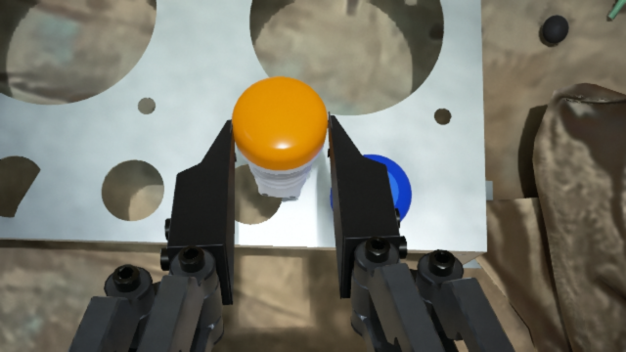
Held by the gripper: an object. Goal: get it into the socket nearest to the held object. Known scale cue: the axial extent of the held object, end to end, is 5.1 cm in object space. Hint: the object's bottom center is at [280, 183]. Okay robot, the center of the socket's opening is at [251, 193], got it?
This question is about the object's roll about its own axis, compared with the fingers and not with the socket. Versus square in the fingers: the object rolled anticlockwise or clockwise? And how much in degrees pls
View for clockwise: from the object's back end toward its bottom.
Clockwise, 8 deg
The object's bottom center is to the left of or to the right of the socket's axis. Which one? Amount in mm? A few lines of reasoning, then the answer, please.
Bottom at [280, 183], socket at [251, 193]
Gap along the axis ≈ 3.1 mm
Pushed straight in, it lands at [280, 185]
Its miss has a component of 29.3 px to the right
Scale that way ≈ 2.89 px/mm
Offset = 29.3 / 2.89 = 10.1 mm
Answer: Right, 10.1 mm
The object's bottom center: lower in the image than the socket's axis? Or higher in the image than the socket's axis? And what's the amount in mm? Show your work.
Bottom at [280, 183], socket at [251, 193]
Gap along the axis ≈ 3.1 mm
Pushed straight in, it lands at [280, 185]
Its miss has a component of 9.0 px toward the top of the picture
Scale that way ≈ 2.83 px/mm
Offset = 9.0 / 2.83 = 3.2 mm
Answer: Higher, 3.2 mm
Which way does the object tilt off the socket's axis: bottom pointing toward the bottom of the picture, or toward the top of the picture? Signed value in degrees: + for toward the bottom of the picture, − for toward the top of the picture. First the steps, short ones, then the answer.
Bottom at [280, 183]
50 mm back along its center line: [279, 112]
If it were straight, that would be at [280, 148]
The difference has a component of 37.6 px toward the top of the picture
At about 3.51 px/mm, that's 37.6 / 3.51 = 10.7 mm
Its back end leans asin(10.7 / 50) = 12° that way, so its bottom points toward the bottom of the picture
Answer: 12
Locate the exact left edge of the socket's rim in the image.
[220, 193]
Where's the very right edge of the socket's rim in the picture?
[282, 194]
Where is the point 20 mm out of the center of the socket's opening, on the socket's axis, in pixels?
[248, 183]
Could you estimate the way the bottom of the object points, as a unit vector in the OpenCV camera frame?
[-0.04, 0.40, 0.91]
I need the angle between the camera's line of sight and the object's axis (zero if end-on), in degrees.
23 deg
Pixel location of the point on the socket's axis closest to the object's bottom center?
[251, 192]
